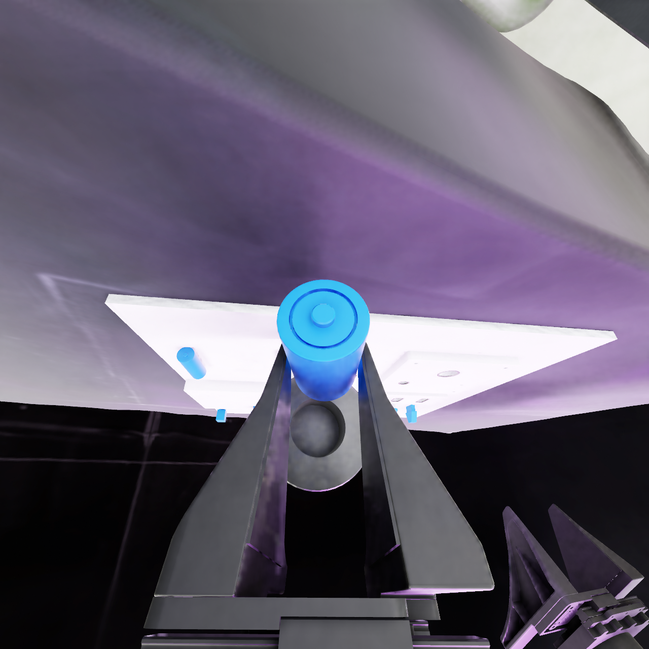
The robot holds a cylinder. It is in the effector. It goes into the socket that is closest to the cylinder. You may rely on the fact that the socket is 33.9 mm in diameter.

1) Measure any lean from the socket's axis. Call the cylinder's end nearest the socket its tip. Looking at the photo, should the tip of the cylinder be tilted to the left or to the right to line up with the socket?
To the left.
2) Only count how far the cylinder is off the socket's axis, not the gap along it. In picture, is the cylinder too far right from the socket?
No
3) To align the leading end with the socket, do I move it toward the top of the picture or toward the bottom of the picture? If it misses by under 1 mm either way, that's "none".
Down
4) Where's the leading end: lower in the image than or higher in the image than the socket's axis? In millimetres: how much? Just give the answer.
23 mm higher
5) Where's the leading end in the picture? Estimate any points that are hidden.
(324, 370)
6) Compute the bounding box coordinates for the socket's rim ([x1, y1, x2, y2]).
[290, 398, 345, 457]
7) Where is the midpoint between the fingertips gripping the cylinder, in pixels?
(326, 349)
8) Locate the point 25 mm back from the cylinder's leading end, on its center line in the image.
(324, 352)
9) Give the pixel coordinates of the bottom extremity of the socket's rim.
(317, 457)
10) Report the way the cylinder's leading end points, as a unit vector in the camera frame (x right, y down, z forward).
[0.01, 0.47, 0.88]
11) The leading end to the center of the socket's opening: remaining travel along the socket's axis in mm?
Can't tell exactly when looking along the axis: about 22 to 41 mm. A side view would settle it.
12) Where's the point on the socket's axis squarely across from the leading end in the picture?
(327, 415)
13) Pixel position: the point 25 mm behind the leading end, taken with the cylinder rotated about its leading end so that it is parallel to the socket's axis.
(332, 352)
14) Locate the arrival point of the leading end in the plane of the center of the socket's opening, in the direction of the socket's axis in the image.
(316, 388)
